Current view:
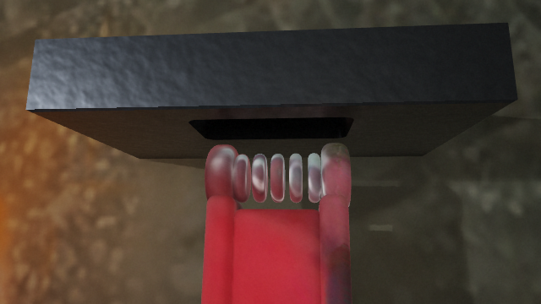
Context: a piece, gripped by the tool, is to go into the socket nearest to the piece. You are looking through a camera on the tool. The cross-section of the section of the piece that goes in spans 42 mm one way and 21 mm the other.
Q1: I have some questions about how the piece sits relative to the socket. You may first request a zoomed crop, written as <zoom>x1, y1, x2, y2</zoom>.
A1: <zoom>130, 14, 420, 304</zoom>
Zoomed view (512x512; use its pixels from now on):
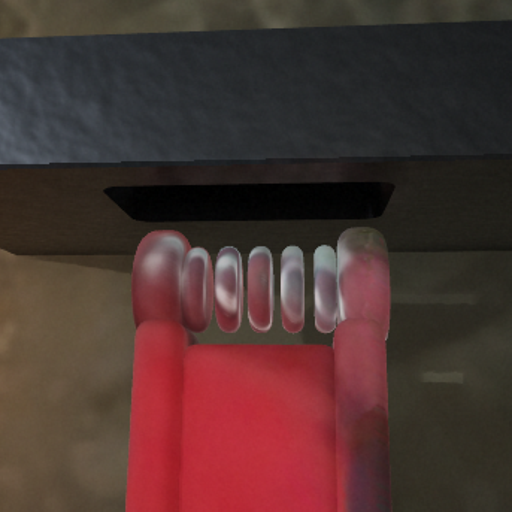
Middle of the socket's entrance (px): [251, 204]
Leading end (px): [262, 231]
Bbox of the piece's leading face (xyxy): [147, 220, 380, 240]
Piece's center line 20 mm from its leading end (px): [261, 344]
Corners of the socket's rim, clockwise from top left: [97, 186], [398, 181], [380, 218], [135, 222]
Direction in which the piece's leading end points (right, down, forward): [0.01, -0.97, 0.26]
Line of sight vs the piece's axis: 74°
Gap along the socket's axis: 2.8 mm
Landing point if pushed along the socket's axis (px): [262, 215]
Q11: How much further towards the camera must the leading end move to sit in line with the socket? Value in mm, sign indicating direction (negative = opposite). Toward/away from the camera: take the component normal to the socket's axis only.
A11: 8.1
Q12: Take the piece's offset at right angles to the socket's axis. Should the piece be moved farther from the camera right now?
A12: No
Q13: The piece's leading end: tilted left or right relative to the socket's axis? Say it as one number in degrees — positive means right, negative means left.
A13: 0
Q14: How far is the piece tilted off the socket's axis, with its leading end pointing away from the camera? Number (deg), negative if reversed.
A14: 4
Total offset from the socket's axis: 8.4 mm
